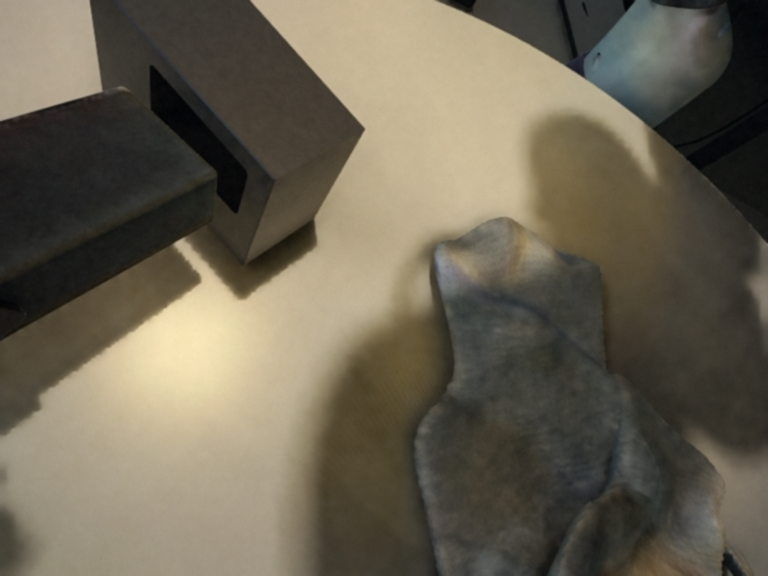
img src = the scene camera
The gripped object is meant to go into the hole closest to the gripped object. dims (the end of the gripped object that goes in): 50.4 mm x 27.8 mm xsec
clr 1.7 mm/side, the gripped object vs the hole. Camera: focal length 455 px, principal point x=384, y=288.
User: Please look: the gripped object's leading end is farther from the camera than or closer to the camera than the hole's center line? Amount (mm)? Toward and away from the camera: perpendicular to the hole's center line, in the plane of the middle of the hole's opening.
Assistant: 0.3 mm closer

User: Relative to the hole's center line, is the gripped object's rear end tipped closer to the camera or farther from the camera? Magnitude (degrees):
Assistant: 4° closer

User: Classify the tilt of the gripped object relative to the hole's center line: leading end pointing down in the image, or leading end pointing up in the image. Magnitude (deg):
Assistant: 1° down

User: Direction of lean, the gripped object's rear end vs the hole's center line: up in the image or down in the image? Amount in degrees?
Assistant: 1° up

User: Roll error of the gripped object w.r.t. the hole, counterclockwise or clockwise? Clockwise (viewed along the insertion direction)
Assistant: Counterclockwise

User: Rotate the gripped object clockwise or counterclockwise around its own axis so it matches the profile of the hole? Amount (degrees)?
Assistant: 9° clockwise

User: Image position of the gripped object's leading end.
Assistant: x=173, y=154

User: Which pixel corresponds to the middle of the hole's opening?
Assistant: x=196, y=144

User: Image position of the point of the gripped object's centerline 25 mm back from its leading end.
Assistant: x=110, y=181

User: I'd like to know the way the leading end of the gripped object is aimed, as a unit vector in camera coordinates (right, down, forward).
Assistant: [0.58, -0.54, 0.61]

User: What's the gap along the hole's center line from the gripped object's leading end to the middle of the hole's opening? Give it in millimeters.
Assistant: 10.4 mm

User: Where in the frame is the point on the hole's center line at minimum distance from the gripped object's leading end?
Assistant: x=172, y=154

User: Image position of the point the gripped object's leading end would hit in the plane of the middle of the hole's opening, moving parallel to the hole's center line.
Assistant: x=196, y=144
